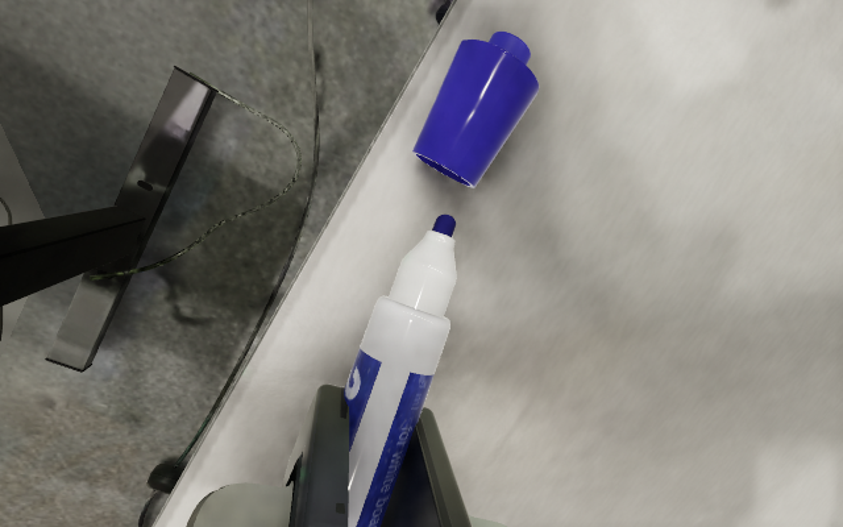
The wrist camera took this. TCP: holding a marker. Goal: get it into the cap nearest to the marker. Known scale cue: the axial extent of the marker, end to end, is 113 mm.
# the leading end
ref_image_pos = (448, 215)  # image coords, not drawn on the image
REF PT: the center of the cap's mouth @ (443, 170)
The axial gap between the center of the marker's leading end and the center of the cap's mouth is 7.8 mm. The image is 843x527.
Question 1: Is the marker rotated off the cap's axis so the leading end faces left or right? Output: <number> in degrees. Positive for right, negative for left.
-9.3

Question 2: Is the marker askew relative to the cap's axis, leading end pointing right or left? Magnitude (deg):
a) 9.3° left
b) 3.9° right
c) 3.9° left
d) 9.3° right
a

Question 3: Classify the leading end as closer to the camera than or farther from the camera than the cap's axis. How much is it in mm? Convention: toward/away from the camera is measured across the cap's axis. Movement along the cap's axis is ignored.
Unclear from this view: somewhere between 1.0 mm closer and 11.0 mm farther. I'd look again from closer, or from another side.

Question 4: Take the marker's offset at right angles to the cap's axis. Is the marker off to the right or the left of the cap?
It's off to the right.

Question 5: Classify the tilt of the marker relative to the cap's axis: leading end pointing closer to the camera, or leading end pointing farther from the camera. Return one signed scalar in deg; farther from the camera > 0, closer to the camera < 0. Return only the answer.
13.1

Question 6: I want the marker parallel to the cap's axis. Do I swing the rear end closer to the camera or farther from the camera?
Farther
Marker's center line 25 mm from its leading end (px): (410, 321)
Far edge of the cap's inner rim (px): (442, 173)
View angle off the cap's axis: 84.7°
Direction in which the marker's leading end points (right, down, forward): [0.34, -0.94, 0.07]
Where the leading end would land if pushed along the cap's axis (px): (466, 184)
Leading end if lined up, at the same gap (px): (425, 202)
